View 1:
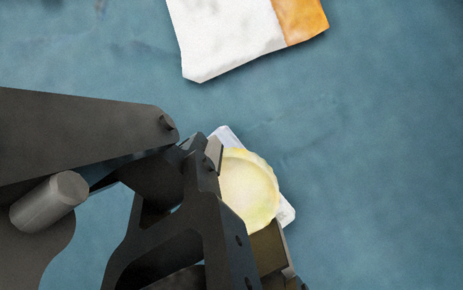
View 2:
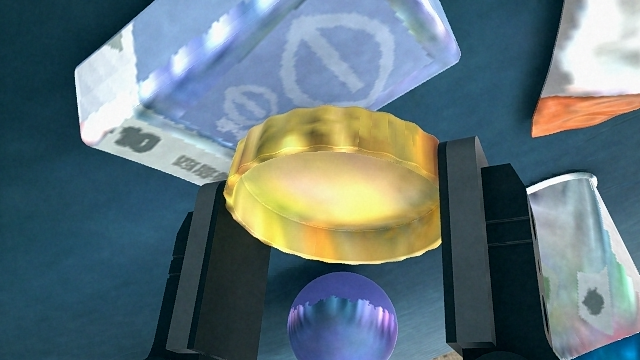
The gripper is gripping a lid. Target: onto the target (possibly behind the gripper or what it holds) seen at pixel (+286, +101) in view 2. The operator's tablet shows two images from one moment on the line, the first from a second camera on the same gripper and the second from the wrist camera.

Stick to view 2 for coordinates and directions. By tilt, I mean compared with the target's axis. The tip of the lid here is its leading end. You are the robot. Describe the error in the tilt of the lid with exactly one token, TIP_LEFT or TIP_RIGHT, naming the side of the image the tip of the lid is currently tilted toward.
TIP_RIGHT
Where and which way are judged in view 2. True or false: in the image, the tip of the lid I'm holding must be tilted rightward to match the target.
False
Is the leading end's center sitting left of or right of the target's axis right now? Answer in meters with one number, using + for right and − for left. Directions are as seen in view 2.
0.0057
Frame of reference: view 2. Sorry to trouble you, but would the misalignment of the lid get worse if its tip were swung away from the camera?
Yes
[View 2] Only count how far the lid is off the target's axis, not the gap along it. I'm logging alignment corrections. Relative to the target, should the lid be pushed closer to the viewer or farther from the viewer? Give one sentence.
It should be pushed closer to the viewer.
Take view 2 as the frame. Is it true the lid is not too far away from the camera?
No
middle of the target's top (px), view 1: (226, 197)
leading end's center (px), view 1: (232, 188)
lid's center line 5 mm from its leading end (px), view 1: (231, 193)
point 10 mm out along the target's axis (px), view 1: (224, 200)
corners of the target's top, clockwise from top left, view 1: (159, 176), (220, 126), (297, 220), (232, 271)
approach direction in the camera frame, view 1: [0.09, 0.05, 0.99]
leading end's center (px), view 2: (343, 176)
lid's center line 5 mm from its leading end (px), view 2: (341, 195)
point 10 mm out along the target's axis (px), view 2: (299, 137)
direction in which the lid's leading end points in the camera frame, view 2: [0.11, -0.84, 0.54]
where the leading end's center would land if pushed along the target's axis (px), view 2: (317, 110)
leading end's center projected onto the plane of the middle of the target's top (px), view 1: (235, 184)
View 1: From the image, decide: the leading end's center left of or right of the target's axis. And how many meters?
right, 0.0053 m
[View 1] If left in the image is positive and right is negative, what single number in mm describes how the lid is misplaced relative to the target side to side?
-5.3 mm
